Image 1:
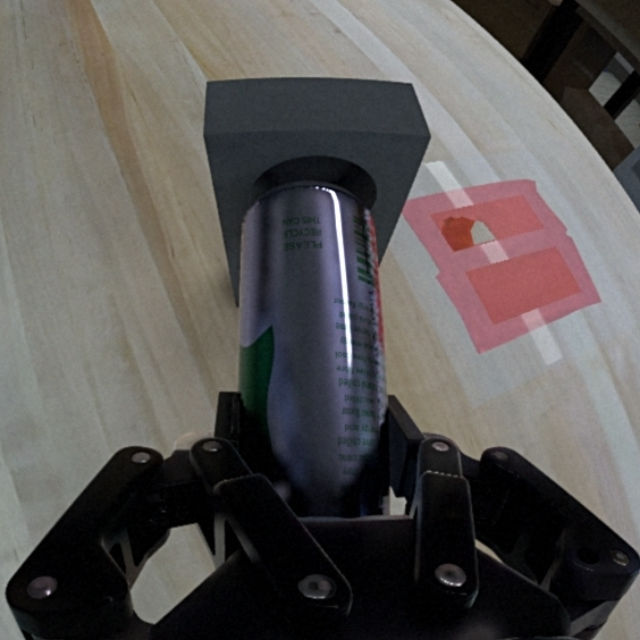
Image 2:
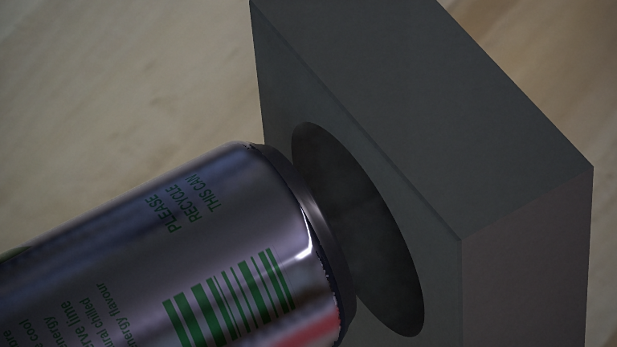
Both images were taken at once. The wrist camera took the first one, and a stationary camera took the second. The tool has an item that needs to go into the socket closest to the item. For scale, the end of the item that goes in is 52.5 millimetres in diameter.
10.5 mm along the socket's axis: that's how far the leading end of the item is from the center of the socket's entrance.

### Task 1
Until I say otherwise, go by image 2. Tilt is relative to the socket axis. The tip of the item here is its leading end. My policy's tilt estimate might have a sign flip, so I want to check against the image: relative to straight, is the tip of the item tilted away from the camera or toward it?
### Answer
The tip is tilted toward the camera.
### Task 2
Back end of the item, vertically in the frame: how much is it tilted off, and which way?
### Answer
2°, up
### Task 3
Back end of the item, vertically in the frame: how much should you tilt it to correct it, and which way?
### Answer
2°, down
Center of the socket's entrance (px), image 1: (313, 198)
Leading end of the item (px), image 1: (307, 213)
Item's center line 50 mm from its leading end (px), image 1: (311, 325)
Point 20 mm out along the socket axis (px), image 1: (317, 236)
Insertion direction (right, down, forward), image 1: [-0.03, -0.98, 0.19]
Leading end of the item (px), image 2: (307, 232)
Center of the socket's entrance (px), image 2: (356, 230)
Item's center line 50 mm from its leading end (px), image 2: (110, 332)
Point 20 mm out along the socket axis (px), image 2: (281, 271)
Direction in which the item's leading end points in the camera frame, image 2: [0.86, -0.43, 0.26]
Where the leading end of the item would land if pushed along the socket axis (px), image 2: (347, 210)
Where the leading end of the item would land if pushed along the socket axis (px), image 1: (305, 193)
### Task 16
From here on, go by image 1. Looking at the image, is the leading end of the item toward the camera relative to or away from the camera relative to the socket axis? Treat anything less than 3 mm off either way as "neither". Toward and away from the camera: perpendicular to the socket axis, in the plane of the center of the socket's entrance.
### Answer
Toward
